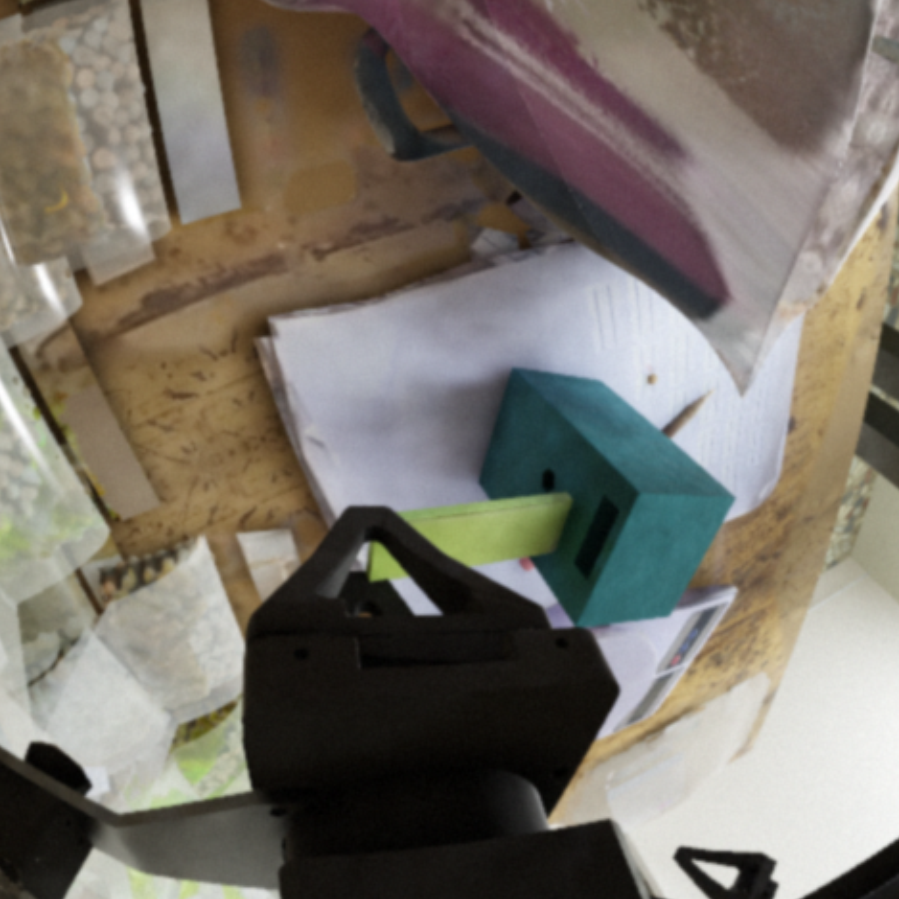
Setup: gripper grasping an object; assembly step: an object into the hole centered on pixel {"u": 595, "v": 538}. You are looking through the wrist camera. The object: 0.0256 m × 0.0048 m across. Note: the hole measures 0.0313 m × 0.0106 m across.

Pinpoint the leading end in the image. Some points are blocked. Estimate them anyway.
[560, 522]

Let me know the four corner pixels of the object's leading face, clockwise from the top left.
[566, 491], [573, 498], [554, 552], [548, 544]

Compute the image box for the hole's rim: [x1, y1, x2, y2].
[573, 493, 619, 581]

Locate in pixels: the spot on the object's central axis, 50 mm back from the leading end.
[442, 539]

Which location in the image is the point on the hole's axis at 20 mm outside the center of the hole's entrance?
[549, 539]

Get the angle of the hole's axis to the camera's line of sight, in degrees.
52 deg

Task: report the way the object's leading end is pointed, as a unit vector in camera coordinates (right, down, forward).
[0.87, -0.13, 0.48]

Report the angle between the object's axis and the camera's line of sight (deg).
54 deg

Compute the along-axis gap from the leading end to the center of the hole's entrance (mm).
2.2 mm

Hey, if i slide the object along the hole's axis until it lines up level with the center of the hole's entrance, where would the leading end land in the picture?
[565, 522]

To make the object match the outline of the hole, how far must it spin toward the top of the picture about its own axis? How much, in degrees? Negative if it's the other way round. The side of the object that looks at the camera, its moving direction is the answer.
1

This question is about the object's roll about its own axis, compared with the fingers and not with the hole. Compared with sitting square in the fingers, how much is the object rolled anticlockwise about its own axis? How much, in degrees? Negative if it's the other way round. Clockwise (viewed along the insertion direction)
-1

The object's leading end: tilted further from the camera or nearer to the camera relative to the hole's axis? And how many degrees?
further, 1 deg

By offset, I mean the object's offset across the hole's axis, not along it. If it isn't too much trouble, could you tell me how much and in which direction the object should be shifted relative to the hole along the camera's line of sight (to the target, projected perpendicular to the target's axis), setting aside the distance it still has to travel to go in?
19.1 mm toward the camera

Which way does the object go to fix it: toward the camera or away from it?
Toward the camera, 19.1 mm.

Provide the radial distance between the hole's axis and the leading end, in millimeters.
20.0 mm
